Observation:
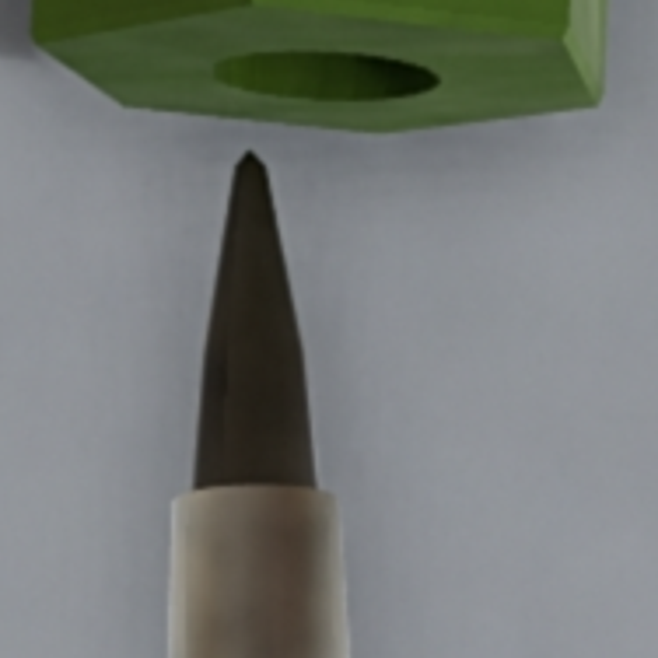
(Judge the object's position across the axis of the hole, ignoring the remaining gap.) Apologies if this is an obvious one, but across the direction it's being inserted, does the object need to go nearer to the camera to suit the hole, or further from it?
nearer
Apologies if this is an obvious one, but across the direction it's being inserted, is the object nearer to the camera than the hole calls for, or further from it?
further
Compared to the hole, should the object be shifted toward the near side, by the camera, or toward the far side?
Toward the near side, 4 mm.
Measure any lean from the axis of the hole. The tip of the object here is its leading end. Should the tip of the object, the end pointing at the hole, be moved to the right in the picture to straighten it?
Yes
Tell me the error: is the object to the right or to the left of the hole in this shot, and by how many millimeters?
To the left, 3 millimeters
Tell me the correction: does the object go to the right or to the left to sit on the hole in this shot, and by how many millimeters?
To the right, 3 millimeters
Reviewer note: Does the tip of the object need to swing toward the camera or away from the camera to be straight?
The tip needs to swing 9° toward the camera.
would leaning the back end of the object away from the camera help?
yes
